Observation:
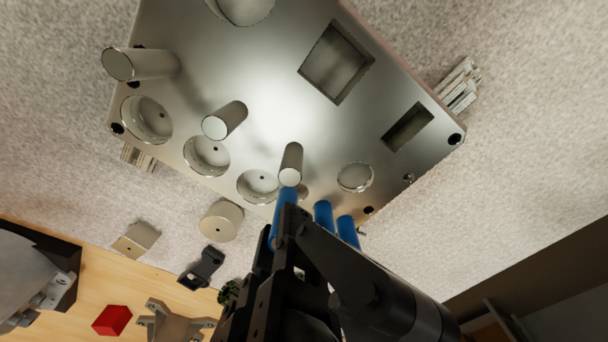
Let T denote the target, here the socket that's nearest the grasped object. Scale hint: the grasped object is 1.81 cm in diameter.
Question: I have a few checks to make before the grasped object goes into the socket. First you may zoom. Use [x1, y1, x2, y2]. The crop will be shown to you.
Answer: [240, 150, 340, 250]
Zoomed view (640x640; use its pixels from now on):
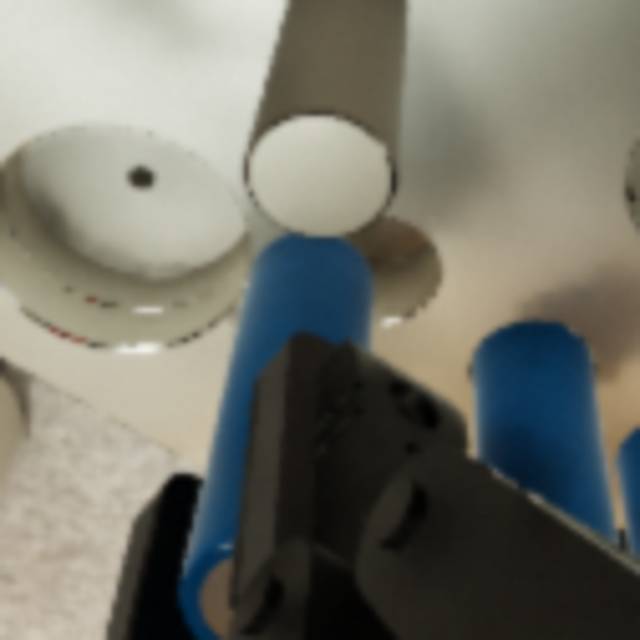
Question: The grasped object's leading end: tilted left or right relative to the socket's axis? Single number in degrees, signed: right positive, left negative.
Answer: -1
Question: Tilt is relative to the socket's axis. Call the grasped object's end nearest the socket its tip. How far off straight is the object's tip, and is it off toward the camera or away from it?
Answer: 6°, away from the camera
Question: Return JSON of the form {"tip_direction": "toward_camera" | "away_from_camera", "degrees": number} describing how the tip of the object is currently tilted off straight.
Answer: {"tip_direction": "away_from_camera", "degrees": 6}
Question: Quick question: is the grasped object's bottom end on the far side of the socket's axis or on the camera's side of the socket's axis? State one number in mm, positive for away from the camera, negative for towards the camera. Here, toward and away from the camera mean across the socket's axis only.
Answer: 1.2
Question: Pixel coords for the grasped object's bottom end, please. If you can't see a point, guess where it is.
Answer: (311, 283)
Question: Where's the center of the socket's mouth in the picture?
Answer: (376, 271)
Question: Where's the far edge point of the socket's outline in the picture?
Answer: (369, 321)
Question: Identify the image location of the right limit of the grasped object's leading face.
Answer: (374, 289)
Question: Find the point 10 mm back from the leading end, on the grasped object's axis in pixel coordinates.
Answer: (306, 319)
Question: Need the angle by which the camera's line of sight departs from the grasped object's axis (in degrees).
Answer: 30°
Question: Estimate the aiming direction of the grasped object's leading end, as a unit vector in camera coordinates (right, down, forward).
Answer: [0.00, -0.40, 0.92]
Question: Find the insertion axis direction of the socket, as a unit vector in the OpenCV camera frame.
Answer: [0.03, -0.49, 0.87]
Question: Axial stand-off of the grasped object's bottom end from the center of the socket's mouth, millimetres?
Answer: 3.1 mm
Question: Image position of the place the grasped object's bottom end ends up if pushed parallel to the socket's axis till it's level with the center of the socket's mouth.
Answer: (313, 270)
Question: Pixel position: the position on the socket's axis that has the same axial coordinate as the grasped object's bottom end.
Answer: (375, 283)
